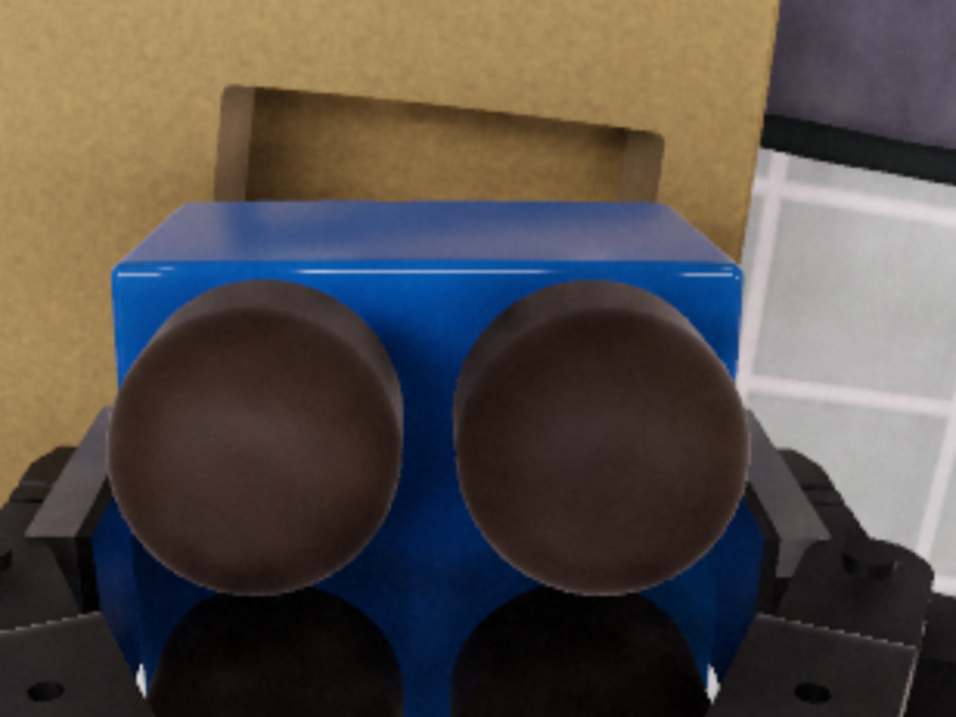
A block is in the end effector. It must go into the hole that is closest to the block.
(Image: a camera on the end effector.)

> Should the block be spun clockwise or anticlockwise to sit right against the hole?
clockwise

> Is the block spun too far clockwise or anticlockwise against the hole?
anticlockwise

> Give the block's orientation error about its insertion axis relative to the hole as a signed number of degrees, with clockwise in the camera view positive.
-6°

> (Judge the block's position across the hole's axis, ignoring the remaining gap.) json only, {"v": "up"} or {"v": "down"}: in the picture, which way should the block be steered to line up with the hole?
{"v": "up"}

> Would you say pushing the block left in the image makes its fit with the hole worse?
No
